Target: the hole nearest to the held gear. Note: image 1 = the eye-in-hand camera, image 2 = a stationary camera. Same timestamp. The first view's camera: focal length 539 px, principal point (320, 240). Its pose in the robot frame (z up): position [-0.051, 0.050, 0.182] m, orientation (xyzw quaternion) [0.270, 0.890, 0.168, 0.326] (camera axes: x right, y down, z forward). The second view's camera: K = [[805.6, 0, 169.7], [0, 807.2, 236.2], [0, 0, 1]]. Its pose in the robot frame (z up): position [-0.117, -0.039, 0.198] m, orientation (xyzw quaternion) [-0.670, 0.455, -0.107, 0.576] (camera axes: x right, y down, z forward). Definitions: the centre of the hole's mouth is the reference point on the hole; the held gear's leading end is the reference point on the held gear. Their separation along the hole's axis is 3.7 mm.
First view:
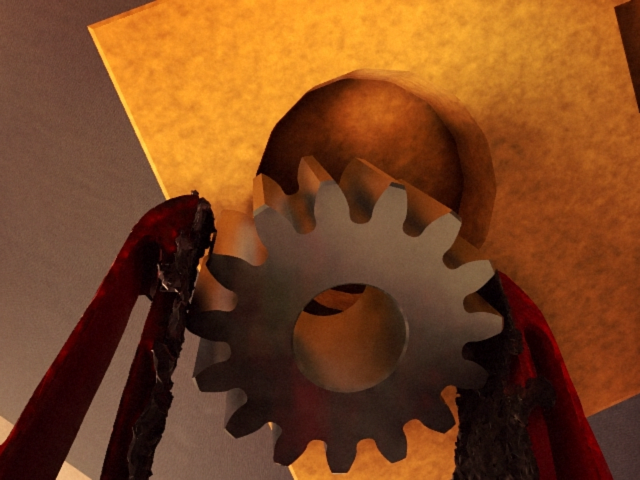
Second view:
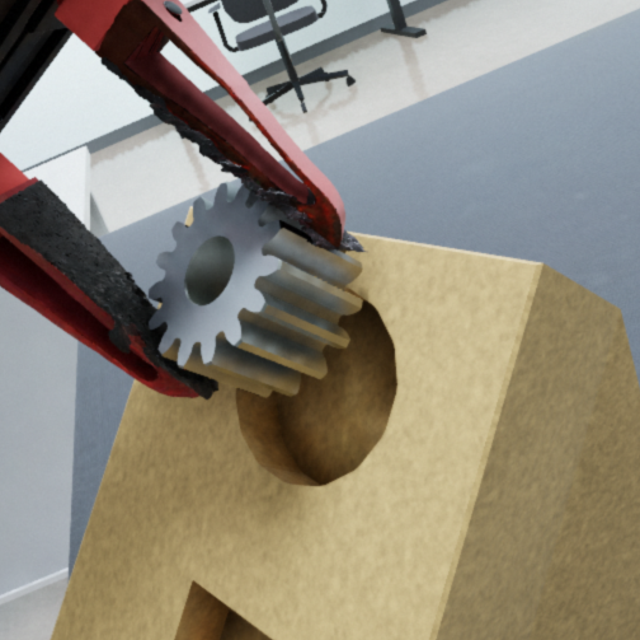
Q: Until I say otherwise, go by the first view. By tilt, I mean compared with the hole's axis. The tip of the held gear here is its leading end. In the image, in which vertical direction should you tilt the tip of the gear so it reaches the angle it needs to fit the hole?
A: Down

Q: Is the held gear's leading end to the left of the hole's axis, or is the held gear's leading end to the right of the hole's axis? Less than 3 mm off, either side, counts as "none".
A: left

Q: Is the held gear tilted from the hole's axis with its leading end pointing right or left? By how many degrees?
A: right, 1°

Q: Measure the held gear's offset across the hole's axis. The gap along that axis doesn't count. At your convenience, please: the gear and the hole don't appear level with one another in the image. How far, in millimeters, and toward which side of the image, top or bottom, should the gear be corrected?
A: Toward the top, 13.4 mm

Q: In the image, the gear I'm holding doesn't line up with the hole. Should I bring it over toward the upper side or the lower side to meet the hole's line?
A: upper
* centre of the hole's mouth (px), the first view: (379, 196)
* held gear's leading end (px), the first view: (325, 275)
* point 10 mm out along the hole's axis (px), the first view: (394, 202)
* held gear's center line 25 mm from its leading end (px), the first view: (350, 338)
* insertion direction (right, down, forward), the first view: [-0.14, -0.18, 0.97]
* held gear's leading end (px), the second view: (290, 307)
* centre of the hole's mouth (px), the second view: (309, 381)
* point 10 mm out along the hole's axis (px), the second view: (280, 373)
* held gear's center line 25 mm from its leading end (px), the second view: (209, 271)
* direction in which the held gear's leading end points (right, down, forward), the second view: [0.77, 0.35, 0.54]
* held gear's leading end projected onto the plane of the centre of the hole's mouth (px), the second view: (300, 310)
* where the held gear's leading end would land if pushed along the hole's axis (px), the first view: (322, 270)

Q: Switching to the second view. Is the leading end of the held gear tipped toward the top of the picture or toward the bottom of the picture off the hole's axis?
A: down
